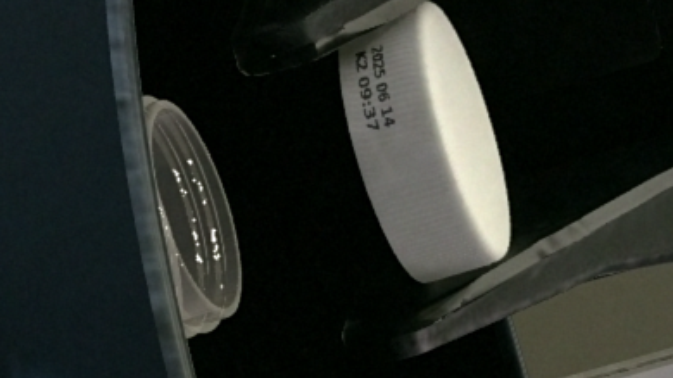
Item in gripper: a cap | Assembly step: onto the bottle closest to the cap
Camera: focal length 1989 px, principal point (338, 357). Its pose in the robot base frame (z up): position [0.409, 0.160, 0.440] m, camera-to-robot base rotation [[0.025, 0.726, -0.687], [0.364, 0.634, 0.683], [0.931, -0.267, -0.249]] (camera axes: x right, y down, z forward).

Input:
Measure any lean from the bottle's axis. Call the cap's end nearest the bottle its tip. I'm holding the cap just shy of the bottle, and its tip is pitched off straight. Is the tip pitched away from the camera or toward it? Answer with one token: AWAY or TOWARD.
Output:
AWAY
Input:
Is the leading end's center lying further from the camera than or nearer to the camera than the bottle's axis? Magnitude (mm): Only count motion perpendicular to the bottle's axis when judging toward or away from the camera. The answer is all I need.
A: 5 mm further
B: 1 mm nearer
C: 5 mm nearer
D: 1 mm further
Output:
C
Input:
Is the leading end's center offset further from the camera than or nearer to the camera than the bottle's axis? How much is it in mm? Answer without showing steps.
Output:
nearer, 5 mm
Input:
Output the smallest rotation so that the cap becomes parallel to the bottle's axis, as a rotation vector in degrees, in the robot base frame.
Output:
[-1, -2, 0]
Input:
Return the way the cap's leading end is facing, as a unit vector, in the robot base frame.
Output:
[-0.03, 0.01, -1.00]
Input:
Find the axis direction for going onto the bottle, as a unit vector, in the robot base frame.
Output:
[0.00, 0.00, -1.00]
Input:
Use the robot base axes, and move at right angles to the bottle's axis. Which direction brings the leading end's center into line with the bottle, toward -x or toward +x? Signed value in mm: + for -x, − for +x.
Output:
4
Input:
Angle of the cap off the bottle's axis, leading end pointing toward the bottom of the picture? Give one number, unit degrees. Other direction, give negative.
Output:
-1
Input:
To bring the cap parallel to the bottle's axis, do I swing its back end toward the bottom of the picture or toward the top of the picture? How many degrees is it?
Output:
up, 1°
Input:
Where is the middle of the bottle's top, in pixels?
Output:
(197, 208)
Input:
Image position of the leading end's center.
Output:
(388, 153)
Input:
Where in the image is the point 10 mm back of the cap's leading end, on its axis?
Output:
(452, 134)
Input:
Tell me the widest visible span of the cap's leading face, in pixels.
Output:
271 px
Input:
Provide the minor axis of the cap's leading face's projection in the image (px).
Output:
61 px
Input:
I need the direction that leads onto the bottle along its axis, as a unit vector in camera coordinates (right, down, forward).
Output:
[-0.93, 0.27, 0.25]
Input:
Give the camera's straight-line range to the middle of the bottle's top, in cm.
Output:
30.7 cm
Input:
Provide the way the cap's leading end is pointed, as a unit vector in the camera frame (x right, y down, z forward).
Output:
[-0.93, 0.25, 0.28]
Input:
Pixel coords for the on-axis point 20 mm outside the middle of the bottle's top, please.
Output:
(318, 170)
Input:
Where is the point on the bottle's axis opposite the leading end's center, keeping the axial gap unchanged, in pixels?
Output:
(393, 146)
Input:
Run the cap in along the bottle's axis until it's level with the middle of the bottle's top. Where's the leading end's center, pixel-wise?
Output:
(189, 215)
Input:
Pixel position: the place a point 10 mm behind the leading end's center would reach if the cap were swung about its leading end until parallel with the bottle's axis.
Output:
(452, 133)
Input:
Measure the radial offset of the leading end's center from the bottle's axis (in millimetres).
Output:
5 mm
